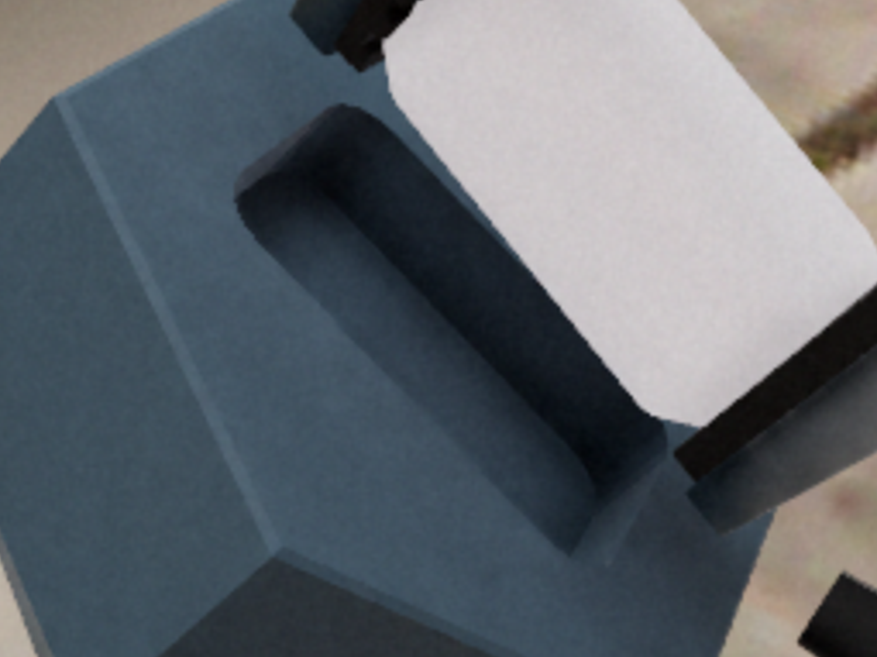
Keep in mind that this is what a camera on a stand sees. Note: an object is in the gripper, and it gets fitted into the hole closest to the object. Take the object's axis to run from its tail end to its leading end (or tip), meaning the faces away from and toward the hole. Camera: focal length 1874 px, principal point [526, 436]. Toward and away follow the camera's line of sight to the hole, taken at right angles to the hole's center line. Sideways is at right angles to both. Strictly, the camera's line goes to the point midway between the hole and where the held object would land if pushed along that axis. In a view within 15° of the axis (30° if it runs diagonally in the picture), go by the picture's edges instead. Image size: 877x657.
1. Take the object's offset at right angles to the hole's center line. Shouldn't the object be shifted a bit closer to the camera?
Yes

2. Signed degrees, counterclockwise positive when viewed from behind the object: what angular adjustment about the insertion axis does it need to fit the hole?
+12
